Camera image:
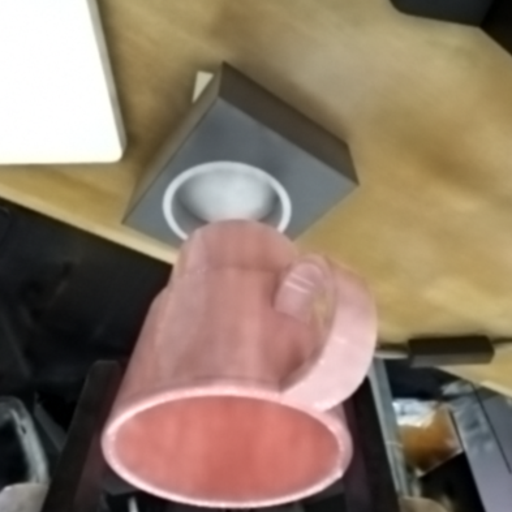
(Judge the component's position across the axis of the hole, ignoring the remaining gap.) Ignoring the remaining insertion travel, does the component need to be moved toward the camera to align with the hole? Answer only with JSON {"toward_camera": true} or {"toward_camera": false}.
{"toward_camera": false}
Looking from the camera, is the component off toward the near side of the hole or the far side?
Near side
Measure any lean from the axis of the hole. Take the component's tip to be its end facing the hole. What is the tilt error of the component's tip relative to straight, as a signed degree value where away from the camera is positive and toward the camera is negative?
+6°
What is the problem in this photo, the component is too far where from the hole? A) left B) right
B
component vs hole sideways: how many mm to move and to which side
6.4 mm, left
